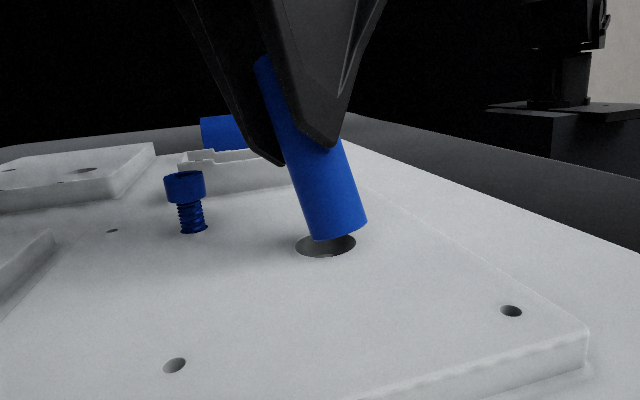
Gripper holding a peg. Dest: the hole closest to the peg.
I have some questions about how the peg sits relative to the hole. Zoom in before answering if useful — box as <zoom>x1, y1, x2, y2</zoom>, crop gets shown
<zoom>240, 80, 460, 300</zoom>
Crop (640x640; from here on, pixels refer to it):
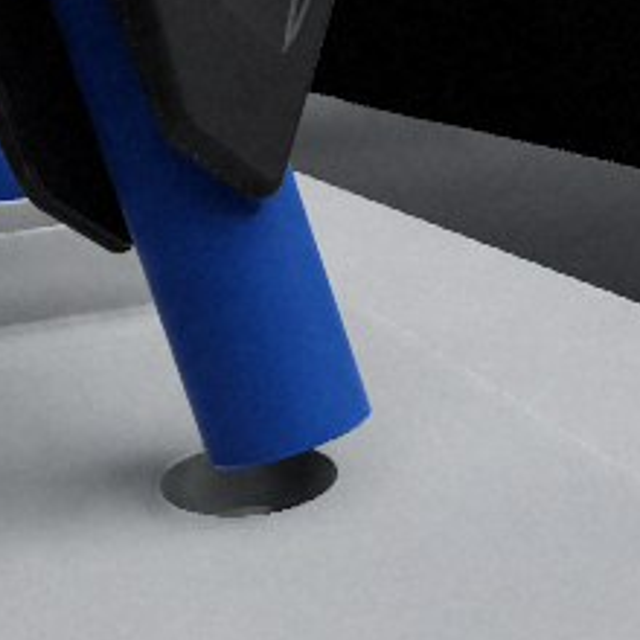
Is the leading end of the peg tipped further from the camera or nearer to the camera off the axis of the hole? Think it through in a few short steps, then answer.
If it were straight, the peg would be seen about 68° from end-on
It's seen about 80° from end-on
Its back end leans 80 - 68 = 12° further from the camera, so its leading end points nearer to the camera
Final answer: nearer
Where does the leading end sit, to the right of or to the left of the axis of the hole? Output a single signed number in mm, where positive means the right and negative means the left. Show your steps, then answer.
Leading end at [291, 440], hole at [248, 475]
Gap along the axis ≈ 4.5 mm
Pushed straight in, it lands at [295, 483]
Its miss has a component of 46.3 px to the right
Scale that way ≈ 10.37 px/mm
Offset = 46.3 / 10.37 = 4.5 mm
Final answer: 4.5
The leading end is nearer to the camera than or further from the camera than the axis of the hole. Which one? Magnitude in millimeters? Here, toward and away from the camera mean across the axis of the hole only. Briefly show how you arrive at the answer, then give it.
Leading end at [291, 440], hole at [248, 475]
Gap along the axis ≈ 4.5 mm
Pushed straight in, it lands at [295, 483]
Its miss has a component of 12.1 px nearer to the camera
Scale that way ≈ 4.26 px/mm
Offset = 12.1 / 4.26 = 2.8 mm
Final answer: 2.8 mm nearer
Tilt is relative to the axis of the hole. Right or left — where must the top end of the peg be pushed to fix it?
It must be pushed to the right.
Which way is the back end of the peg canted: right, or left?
It's canted left.
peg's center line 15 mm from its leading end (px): [240, 289]
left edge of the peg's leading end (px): [211, 467]
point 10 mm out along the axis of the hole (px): [239, 379]
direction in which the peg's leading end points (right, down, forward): [0.32, 0.94, 0.08]
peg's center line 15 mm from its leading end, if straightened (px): [279, 285]
